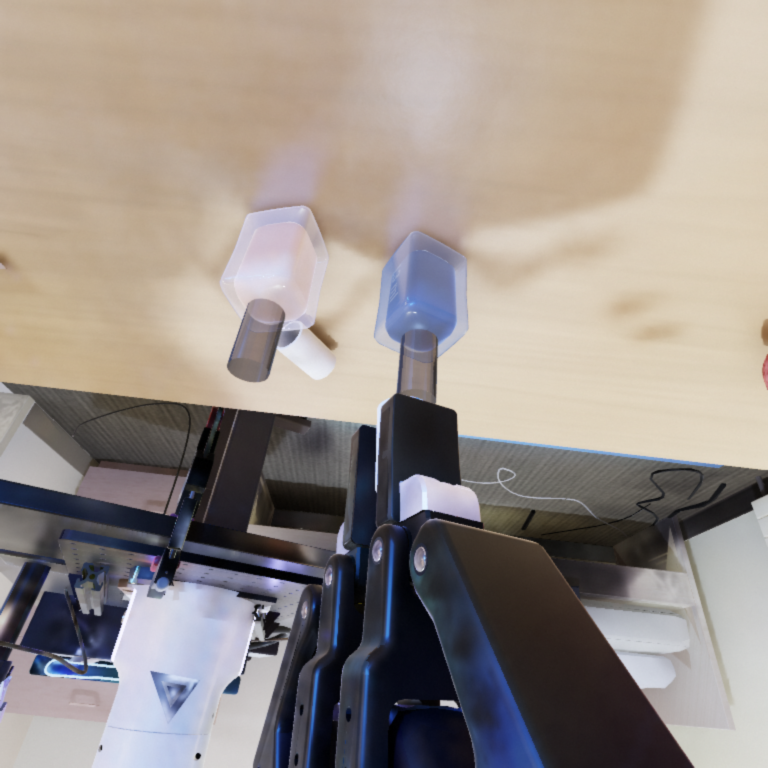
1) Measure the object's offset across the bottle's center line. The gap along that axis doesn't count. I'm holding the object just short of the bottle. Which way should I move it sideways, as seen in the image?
Right.
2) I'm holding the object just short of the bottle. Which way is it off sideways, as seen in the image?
Left.
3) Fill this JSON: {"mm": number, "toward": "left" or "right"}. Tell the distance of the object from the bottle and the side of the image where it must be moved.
{"mm": 4, "toward": "right"}
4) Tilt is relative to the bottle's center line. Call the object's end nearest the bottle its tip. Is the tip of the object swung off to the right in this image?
No.
